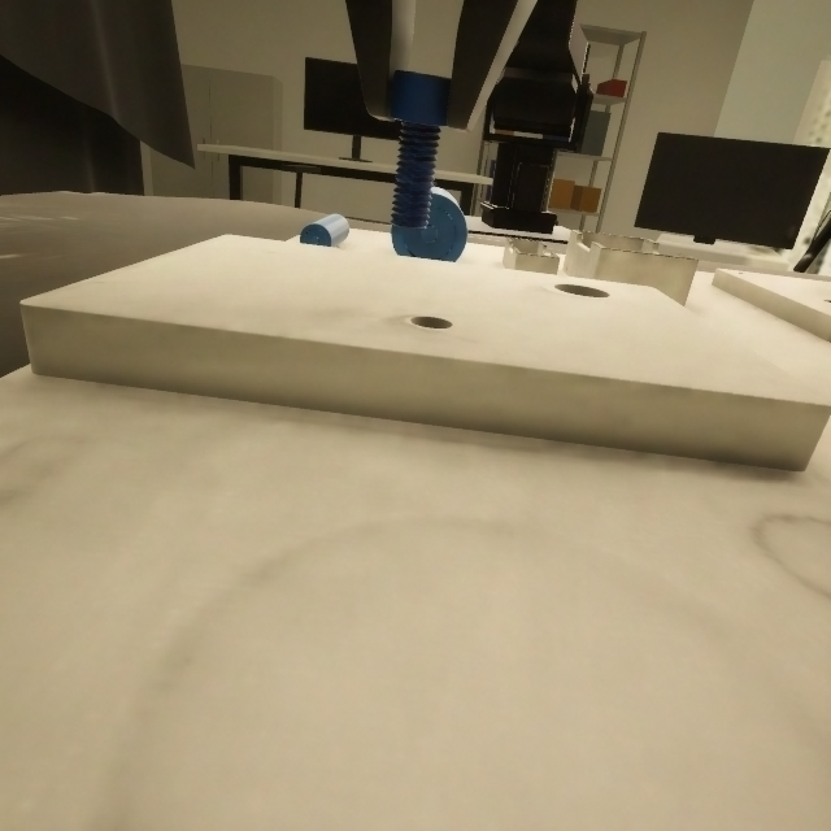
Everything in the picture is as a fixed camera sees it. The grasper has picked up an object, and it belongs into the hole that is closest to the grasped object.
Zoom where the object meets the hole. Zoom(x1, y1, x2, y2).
zoom(150, 0, 550, 400)
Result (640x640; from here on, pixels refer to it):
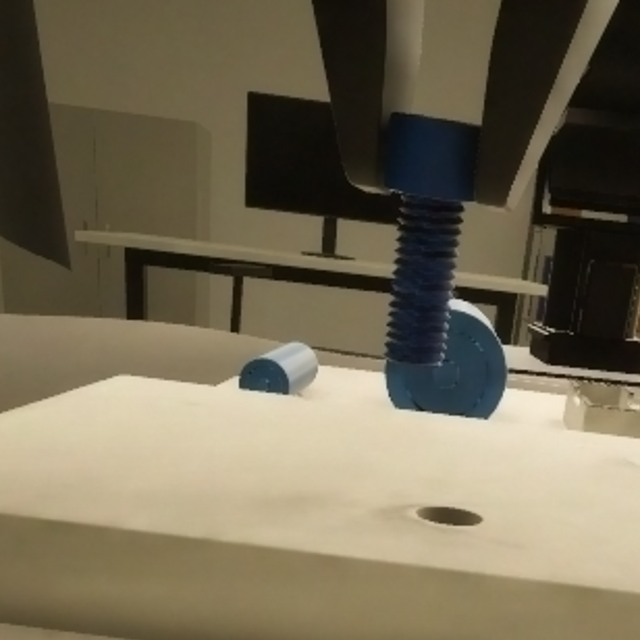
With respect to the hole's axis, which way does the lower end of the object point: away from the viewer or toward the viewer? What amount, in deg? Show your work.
If it were straight, the object would be seen about 84° from end-on
It's seen about 77° from end-on
Its rear end leans 84 - 77 = 7° toward the viewer, so its lower end points away from the viewer
Answer: 7 deg away
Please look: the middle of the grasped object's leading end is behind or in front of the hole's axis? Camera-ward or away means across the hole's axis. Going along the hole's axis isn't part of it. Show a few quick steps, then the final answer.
Lower end at (413, 360), hole at (449, 515)
Gap along the axis ≈ 18.3 mm
Pushed straight in, it lands at (399, 494)
Its miss has a component of 14.9 px away from the viewer
Scale that way ≈ 1.83 px/mm
Offset = 14.9 / 1.83 = 8.1 mm
Answer: behind
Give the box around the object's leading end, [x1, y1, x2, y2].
[382, 352, 443, 368]
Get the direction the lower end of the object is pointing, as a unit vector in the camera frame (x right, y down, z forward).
[-0.13, 0.84, 0.52]
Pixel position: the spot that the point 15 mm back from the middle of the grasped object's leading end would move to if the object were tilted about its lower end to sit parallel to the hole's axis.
(425, 237)
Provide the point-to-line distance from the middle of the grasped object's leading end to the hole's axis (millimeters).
10.8
